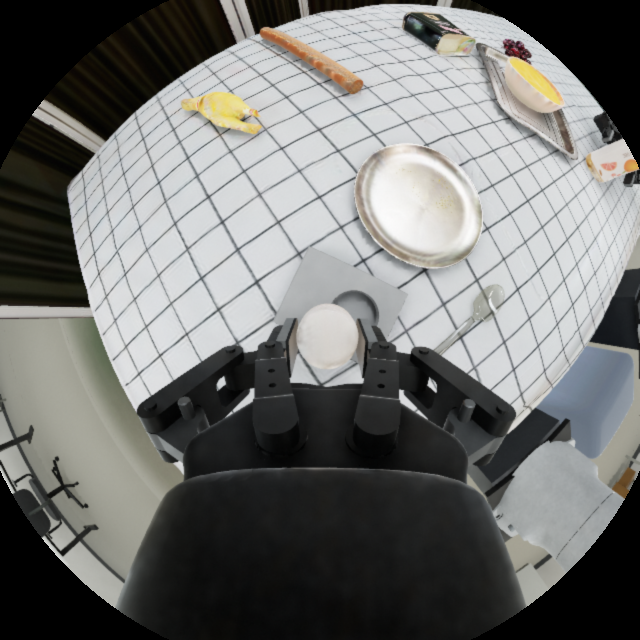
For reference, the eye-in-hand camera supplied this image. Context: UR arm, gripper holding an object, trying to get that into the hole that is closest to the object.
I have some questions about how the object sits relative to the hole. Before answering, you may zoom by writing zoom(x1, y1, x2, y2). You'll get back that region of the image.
zoom(260, 250, 420, 410)
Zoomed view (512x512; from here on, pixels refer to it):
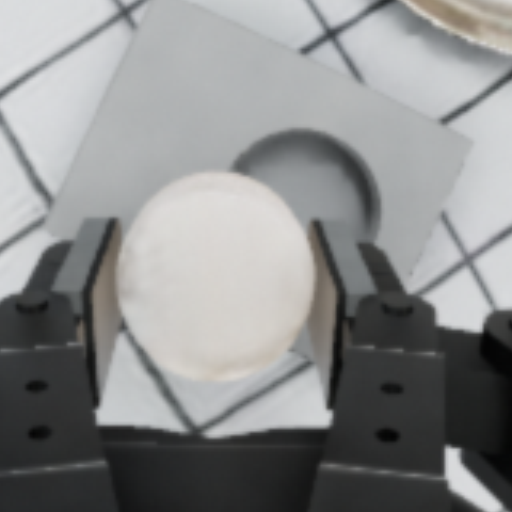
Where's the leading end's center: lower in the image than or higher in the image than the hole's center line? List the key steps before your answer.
Leading end at [215, 264], hole at [299, 214]
Gap along the axis ≈ 34.2 mm
Pushed straight in, it lands at [218, 250]
Its miss has a component of 36.6 px down in the image
Scale that way ≈ 3.96 px/mm
Offset = 36.6 / 3.96 = 9.2 mm
So: lower
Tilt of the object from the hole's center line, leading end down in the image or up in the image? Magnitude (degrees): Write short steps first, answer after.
Leading end at [215, 264]
20 mm back along its center line: [214, 288]
If it were straight, that would be at [212, 275]
The difference has a component of 13.1 px down in the image
At about 5.4 px/mm, that's 13.1 / 5.4 = 2.4 mm
Its back end leans asin(2.4 / 20) = 7° that way, so its leading end points up in the image
So: up, 7°
